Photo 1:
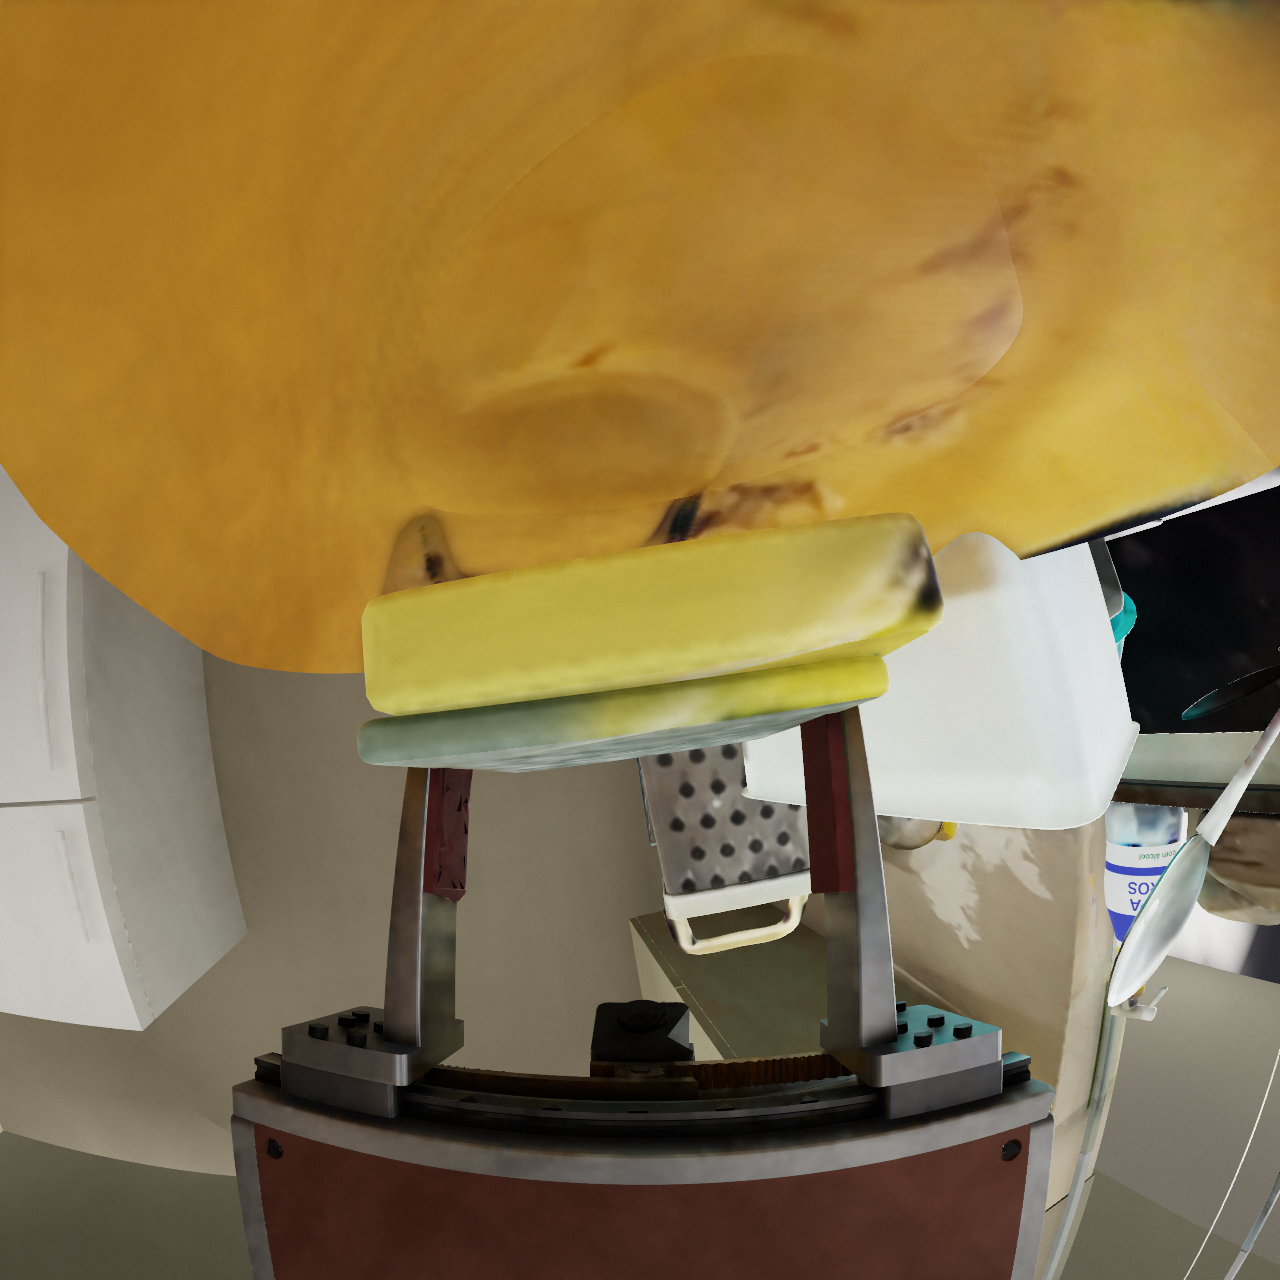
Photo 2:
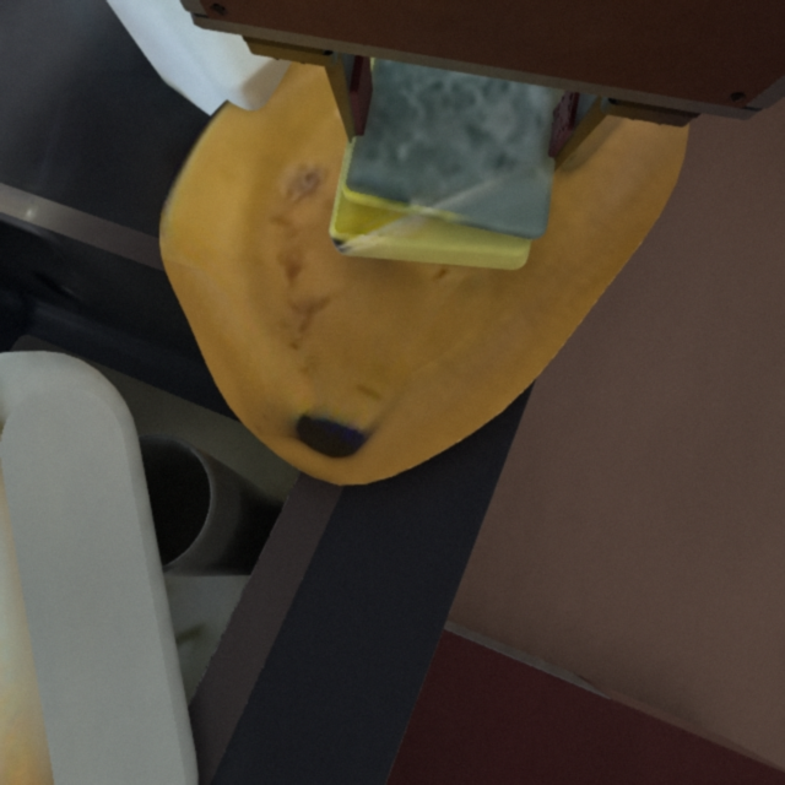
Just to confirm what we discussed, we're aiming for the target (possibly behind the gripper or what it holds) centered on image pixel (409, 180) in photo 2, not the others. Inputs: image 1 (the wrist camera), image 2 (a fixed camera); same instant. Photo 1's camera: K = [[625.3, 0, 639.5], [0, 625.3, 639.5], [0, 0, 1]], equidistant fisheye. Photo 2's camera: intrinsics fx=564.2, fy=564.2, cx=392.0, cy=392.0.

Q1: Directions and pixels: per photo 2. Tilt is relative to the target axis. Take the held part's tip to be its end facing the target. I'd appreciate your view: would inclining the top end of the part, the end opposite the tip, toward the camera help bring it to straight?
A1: No
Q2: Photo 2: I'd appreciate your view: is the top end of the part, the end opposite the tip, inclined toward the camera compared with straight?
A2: Yes
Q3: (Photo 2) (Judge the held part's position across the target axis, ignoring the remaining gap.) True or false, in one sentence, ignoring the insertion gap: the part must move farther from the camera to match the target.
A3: False, it must not move farther from the camera.
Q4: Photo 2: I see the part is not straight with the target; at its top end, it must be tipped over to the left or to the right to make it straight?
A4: It must be tipped to the right.
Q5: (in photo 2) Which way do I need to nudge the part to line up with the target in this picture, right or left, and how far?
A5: Left, 18.5 mm
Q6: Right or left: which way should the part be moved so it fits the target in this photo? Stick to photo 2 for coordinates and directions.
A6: left
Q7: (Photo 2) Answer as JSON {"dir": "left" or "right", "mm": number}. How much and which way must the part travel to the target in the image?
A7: {"dir": "left", "mm": 18.5}
